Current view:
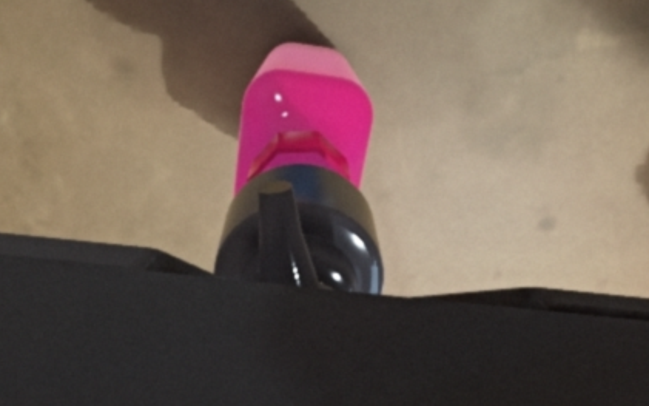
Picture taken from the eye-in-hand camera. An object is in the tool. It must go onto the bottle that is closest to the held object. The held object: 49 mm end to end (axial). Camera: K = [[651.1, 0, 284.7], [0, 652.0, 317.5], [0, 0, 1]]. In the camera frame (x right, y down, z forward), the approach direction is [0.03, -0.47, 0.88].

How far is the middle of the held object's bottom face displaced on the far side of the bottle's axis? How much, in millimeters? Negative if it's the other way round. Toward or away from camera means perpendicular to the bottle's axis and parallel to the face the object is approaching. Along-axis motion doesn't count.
0.1
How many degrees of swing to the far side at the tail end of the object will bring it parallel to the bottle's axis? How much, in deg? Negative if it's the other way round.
-6
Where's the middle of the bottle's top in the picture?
(299, 198)
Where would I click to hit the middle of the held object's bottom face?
(299, 236)
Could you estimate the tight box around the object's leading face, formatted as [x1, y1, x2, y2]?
[223, 163, 375, 301]
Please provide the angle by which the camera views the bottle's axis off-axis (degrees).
18
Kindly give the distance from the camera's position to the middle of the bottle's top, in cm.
17.9 cm
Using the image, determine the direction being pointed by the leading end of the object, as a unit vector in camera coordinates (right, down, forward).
[0.02, -0.55, 0.83]
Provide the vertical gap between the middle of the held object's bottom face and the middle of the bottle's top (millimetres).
28.5
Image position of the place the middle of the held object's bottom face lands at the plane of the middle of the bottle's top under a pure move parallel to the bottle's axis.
(300, 199)
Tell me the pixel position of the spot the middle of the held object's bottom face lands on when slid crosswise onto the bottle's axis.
(298, 236)
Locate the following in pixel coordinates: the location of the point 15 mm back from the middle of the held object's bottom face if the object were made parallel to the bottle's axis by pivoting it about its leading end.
(298, 262)
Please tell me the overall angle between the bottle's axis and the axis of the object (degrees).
6
